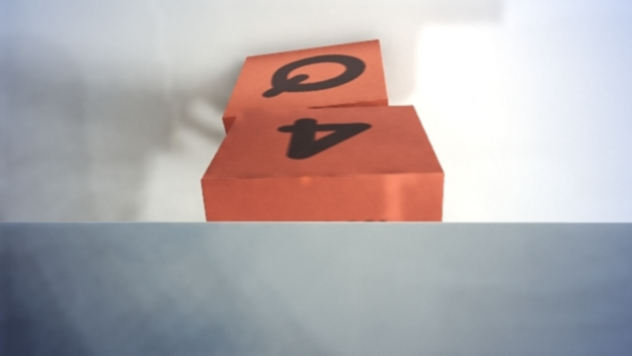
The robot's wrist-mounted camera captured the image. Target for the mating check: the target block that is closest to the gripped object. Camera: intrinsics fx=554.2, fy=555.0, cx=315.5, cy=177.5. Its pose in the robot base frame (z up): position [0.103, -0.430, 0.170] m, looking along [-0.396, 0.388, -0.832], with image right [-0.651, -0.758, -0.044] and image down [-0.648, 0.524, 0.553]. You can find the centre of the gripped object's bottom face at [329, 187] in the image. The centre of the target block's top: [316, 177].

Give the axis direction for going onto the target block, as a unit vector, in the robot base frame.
[0.00, 0.00, -1.00]
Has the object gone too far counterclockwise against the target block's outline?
No
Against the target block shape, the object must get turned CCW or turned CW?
CCW
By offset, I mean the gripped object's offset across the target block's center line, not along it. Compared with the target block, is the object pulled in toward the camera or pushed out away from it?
Pulled in
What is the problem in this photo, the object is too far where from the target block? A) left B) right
B
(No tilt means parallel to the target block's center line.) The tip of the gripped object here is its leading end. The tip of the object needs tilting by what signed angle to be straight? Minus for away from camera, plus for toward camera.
+10°
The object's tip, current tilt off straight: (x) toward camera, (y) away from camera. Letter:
y
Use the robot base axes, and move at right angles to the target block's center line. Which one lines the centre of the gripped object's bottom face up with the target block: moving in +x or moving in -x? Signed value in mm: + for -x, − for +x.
-1.1
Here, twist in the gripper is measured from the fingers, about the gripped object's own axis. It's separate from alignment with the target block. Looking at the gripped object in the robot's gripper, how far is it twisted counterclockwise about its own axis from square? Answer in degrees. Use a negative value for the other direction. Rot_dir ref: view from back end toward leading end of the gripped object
+2
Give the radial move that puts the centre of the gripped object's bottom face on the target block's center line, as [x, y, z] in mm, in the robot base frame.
[1.1, 4.7, 0.0]
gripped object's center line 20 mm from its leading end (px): [328, 218]
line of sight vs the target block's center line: 34°
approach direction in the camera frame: [0.04, -0.55, 0.83]
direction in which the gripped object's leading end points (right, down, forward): [0.04, -0.39, 0.92]
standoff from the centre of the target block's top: 8.4 mm
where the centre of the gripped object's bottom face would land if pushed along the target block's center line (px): [329, 172]
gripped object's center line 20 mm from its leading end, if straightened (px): [327, 229]
